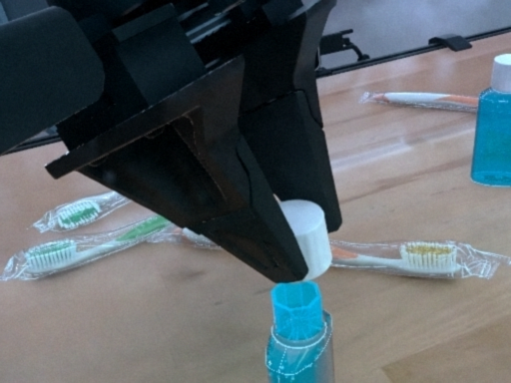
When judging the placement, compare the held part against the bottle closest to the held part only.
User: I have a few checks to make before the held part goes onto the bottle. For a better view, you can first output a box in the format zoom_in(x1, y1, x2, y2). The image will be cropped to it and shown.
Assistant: zoom_in(220, 190, 390, 360)
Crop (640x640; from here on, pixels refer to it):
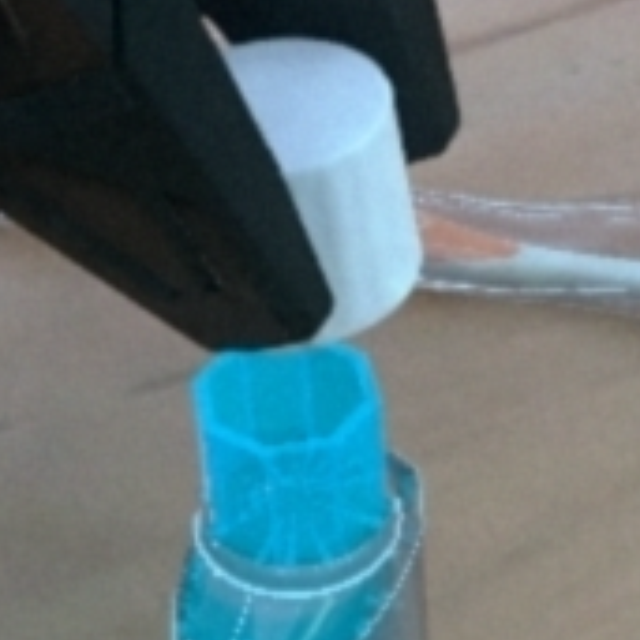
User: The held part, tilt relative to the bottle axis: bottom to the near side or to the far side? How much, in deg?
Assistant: near side, 1°
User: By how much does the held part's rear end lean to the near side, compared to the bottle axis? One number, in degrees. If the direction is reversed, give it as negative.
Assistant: -1
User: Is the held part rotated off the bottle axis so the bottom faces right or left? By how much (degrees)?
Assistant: right, 5°
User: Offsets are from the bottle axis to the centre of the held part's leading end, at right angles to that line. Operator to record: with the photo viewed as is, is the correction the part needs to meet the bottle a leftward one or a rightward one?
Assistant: Leftward
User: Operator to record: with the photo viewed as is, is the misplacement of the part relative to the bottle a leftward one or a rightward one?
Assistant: Rightward
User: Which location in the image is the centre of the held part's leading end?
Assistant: (295, 270)
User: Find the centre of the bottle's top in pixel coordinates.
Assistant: (286, 391)
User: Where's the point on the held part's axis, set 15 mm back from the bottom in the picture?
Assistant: (269, 134)
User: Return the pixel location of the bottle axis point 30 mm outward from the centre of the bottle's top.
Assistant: (263, 126)
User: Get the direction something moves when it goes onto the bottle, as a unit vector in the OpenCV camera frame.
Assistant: [0.10, 0.85, 0.51]
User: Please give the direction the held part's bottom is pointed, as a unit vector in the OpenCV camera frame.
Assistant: [0.19, 0.85, 0.49]
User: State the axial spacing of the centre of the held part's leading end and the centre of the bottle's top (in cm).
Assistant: 1.40 cm
